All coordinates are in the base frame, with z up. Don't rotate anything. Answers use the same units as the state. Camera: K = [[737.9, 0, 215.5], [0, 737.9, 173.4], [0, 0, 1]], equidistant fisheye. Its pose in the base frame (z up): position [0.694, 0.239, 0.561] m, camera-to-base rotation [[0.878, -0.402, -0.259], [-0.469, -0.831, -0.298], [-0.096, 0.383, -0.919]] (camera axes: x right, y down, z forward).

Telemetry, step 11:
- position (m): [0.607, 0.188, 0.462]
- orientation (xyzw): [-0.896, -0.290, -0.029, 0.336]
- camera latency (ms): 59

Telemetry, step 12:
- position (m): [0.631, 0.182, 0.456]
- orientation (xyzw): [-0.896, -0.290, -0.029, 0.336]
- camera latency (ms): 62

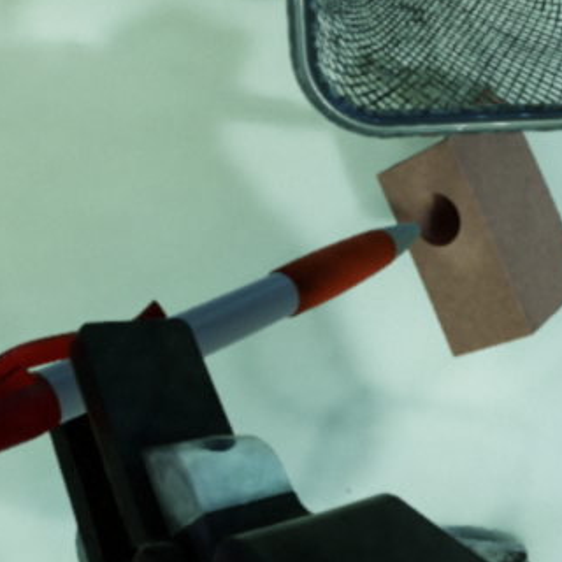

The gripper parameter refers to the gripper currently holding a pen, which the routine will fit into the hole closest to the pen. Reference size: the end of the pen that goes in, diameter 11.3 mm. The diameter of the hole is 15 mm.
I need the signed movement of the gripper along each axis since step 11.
[0.024, -0.006, -0.006]

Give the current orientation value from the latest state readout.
[-0.896, -0.290, -0.029, 0.336]
